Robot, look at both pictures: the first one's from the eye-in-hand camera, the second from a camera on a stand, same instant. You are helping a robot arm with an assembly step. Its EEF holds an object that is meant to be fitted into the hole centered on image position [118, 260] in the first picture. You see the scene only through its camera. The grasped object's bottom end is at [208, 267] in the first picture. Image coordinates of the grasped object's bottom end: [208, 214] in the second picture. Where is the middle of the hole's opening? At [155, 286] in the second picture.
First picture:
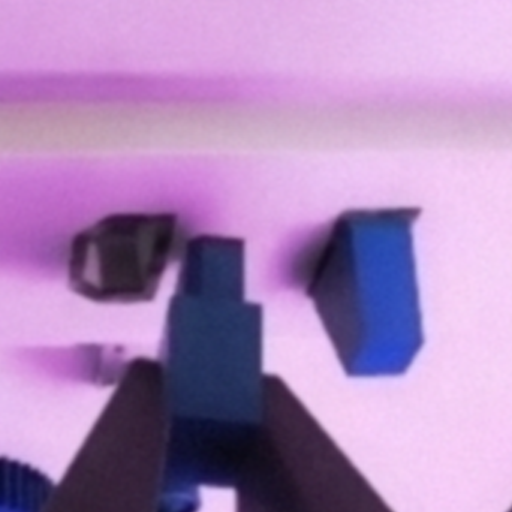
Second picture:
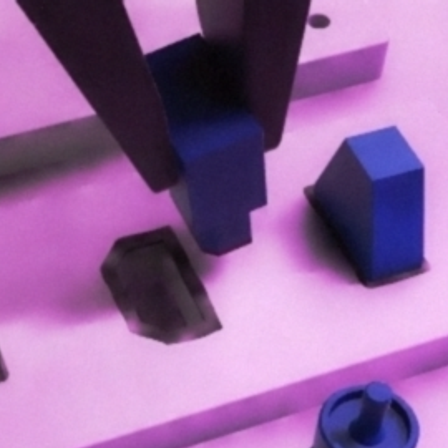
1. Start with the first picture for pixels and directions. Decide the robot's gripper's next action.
Tilt the object's tail end 10° right, pivoting on its leading end. Move the object 12 mm left and 4 mm to the far side. Then guide it straight in.
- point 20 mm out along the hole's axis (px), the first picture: [132, 388]
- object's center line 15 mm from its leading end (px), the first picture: [204, 367]
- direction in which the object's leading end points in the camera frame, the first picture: [0.06, -0.76, 0.65]
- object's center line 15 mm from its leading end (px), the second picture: [199, 151]
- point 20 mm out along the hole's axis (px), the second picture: [158, 195]
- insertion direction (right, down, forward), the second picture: [0.00, 0.57, 0.82]
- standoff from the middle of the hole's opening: 6 mm
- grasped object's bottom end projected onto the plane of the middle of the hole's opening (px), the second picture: [206, 239]
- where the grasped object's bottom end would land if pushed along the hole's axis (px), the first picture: [202, 233]
